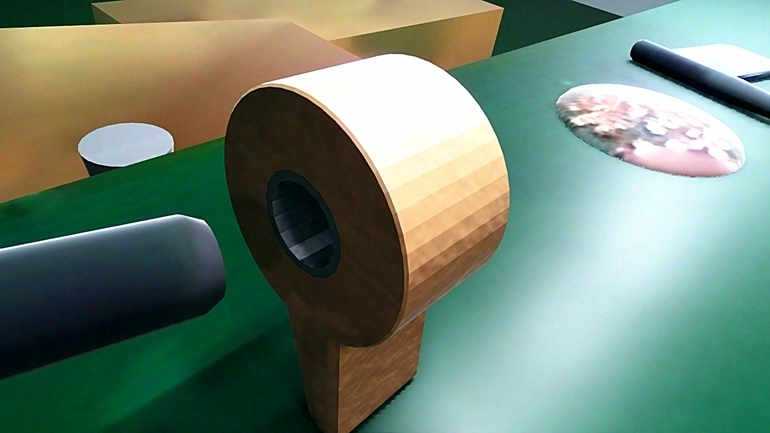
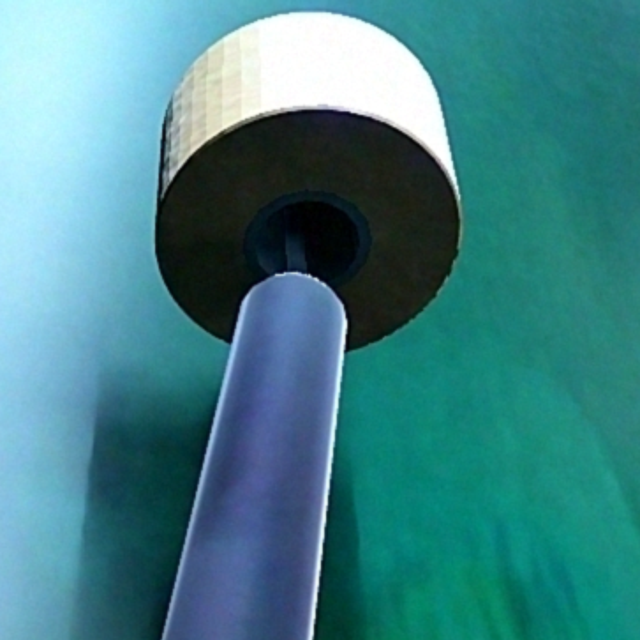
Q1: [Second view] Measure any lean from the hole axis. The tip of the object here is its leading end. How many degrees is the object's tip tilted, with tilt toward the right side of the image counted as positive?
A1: 7°
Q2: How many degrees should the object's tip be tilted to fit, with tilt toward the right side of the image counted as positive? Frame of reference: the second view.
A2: -7°
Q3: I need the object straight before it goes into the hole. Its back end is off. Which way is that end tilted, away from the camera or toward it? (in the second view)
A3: Toward the camera.
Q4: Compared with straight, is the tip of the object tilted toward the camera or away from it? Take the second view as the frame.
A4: The tip is tilted 9° away from the camera.
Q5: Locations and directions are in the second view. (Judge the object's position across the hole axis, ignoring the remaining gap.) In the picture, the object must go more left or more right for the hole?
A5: More right
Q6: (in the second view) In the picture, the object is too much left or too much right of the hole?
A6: Too much left
